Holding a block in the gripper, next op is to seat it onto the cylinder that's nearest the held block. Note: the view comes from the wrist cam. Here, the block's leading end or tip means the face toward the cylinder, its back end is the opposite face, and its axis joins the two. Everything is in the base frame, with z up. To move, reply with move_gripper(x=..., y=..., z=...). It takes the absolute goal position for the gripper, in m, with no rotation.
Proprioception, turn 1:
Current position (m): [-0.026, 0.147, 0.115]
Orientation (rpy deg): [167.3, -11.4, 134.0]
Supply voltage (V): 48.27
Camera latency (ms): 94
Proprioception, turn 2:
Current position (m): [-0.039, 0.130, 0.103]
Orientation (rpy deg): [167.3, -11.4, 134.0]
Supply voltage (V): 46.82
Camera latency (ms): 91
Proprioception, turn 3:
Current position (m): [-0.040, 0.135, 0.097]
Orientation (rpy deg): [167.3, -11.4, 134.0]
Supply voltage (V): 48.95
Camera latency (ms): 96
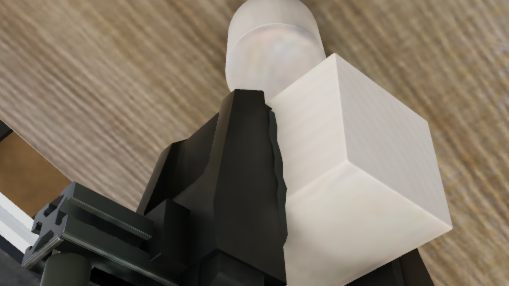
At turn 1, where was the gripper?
[-0.026, 0.147, 0.115]
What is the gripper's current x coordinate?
-0.040
